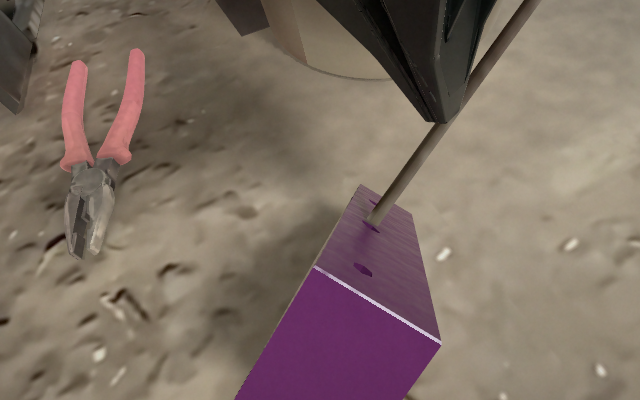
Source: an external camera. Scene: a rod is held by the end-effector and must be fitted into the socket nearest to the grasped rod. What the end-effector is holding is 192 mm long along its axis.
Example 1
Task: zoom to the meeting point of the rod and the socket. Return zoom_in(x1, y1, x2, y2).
zoom_in(330, 120, 450, 240)
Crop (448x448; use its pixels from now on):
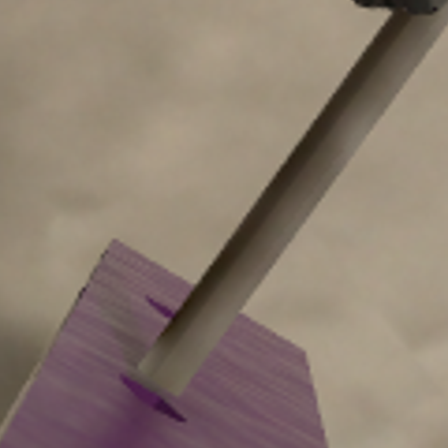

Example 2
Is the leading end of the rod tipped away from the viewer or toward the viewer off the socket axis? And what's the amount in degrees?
toward, 8°

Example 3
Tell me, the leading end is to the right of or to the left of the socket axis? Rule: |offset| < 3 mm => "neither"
neither

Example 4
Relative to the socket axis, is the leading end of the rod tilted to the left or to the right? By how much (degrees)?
left, 4°

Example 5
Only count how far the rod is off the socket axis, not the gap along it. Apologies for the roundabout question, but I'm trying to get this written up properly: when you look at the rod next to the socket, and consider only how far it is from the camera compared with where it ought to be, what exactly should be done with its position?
Move it closer to the camera

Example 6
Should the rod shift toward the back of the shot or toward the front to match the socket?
Toward the front

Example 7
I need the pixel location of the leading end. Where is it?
(154, 380)

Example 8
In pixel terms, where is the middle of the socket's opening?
(154, 401)

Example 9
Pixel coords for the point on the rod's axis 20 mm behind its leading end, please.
(286, 198)

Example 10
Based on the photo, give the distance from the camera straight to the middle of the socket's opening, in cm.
14.3 cm

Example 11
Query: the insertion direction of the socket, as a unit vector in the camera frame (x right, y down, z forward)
[-0.49, 0.84, 0.22]

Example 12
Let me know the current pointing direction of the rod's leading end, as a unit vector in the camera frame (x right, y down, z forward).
[-0.57, 0.81, 0.11]

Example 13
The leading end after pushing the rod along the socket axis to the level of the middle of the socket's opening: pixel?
(148, 389)

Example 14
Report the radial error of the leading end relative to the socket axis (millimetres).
3.1 mm
